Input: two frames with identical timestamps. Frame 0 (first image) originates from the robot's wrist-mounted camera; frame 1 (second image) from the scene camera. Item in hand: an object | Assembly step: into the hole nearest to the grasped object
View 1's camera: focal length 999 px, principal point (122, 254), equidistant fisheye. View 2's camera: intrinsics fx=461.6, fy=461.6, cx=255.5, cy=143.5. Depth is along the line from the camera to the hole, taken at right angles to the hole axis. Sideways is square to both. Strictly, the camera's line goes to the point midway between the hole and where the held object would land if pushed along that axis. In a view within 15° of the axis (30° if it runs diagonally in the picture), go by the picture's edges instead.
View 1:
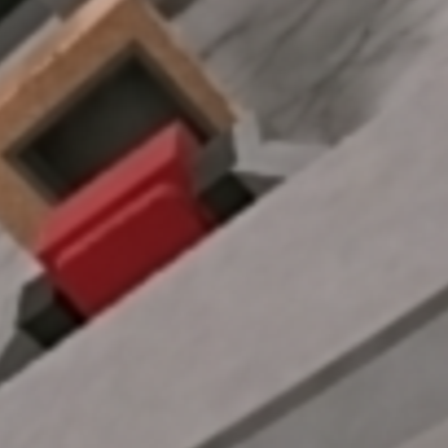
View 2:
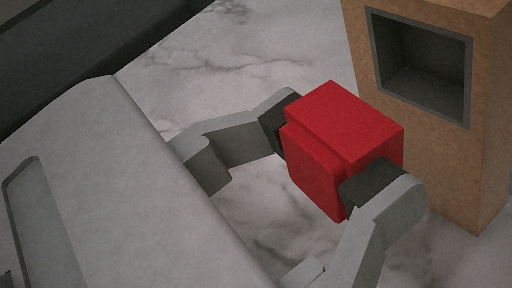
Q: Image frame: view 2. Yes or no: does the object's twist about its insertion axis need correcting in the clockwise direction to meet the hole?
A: No

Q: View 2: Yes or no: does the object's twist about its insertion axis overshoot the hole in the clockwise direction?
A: Yes

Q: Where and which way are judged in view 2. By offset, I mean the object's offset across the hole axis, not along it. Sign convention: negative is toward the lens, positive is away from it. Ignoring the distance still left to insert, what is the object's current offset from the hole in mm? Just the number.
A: 4

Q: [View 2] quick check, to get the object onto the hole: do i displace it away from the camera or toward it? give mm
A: toward the camera, 4 mm

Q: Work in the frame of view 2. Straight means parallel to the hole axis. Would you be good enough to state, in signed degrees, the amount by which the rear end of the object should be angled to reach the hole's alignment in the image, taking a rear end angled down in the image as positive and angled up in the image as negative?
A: +9°

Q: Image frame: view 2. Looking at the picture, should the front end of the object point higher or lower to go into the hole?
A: higher

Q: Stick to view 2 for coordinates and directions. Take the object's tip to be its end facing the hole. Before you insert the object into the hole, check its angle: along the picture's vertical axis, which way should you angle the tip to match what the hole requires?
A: Up

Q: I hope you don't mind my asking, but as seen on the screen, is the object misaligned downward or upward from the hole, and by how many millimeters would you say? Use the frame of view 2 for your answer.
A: Downward, 5 mm

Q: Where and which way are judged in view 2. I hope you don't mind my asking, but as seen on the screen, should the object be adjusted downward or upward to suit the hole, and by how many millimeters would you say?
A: Upward, 5 mm

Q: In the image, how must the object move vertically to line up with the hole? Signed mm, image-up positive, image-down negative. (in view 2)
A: +5 mm

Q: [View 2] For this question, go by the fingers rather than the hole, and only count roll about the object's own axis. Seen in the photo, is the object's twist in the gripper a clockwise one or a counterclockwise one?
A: It's a clockwise twist.
